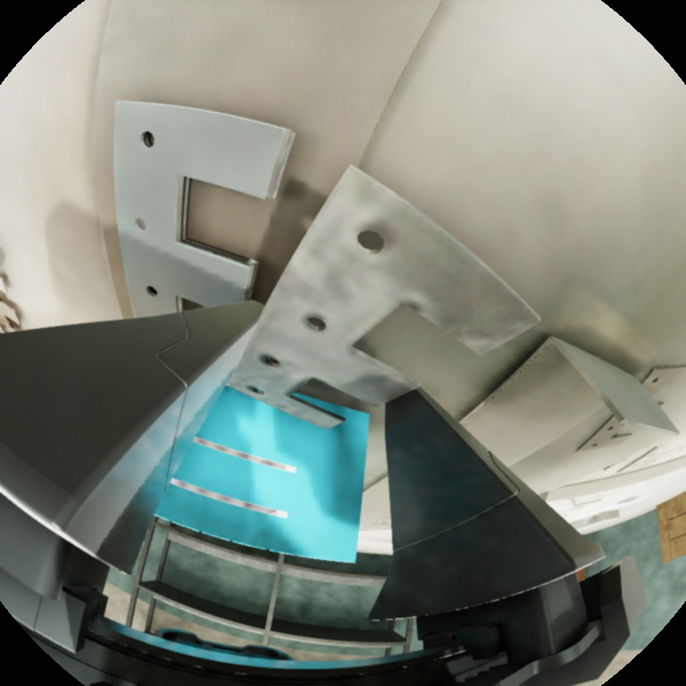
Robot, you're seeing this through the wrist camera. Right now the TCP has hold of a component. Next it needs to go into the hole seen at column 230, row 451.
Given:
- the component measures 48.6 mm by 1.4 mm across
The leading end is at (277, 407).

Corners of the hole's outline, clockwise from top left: (177, 430), (286, 465), (285, 470), (175, 434)
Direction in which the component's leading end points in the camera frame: [-0.49, 0.43, 0.76]
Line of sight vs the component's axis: 23°
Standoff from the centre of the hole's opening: 9.1 mm
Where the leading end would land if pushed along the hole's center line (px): (274, 415)
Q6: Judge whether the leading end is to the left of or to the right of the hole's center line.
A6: Right
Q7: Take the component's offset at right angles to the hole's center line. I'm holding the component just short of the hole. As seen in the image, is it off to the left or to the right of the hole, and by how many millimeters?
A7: To the right, 14.5 mm
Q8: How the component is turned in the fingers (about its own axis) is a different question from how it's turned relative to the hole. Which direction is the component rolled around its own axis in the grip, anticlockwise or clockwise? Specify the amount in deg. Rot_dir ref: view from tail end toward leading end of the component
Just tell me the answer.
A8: 1° clockwise
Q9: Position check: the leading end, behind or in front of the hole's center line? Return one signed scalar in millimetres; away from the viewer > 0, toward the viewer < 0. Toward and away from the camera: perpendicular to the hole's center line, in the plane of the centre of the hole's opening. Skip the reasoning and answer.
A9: 22.6
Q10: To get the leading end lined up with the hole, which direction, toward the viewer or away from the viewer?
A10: Toward
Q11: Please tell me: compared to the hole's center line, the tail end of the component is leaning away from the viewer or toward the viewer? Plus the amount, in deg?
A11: 7° toward
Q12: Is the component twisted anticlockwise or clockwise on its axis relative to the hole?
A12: Clockwise
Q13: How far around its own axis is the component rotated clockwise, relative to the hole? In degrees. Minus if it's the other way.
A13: 3
